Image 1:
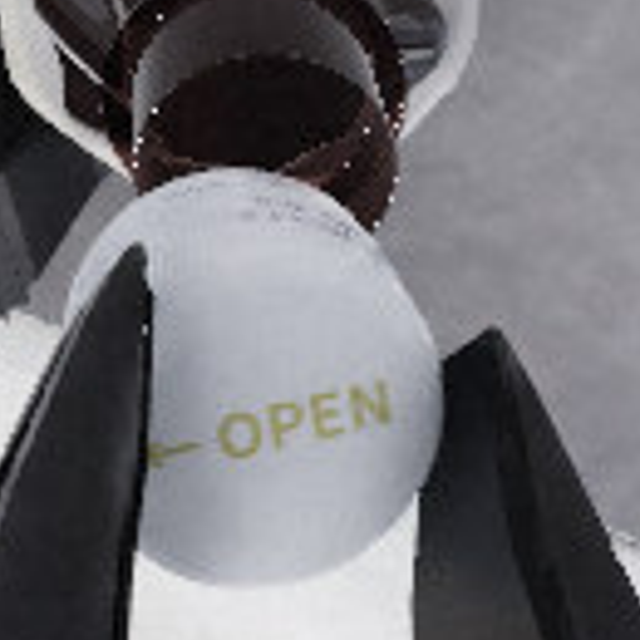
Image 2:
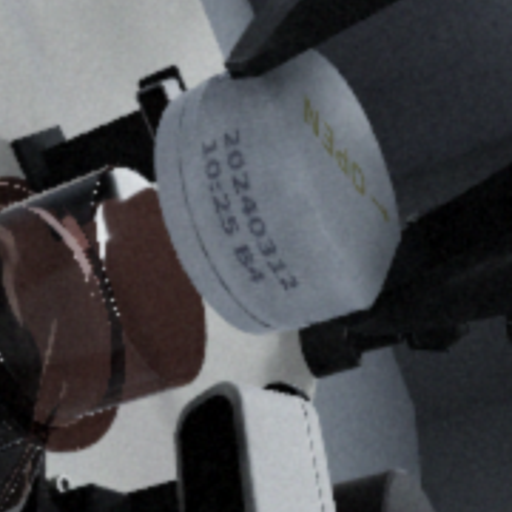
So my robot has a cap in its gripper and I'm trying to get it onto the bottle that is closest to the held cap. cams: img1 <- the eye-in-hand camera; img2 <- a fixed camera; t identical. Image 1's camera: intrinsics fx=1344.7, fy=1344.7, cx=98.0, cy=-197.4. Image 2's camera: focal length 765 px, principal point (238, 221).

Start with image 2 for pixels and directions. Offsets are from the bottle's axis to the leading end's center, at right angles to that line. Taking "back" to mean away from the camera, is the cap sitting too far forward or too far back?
too far back
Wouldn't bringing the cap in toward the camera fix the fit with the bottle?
Yes
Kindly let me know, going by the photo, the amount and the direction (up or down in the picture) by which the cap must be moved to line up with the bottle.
Down, 3.6 mm
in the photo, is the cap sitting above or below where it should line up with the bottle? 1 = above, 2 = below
1
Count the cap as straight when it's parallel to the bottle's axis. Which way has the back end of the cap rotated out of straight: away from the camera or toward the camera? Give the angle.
Toward the camera, 12°
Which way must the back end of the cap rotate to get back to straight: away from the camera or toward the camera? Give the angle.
Away from the camera, 12°
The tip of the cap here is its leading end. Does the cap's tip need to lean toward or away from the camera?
It needs to lean toward the camera.
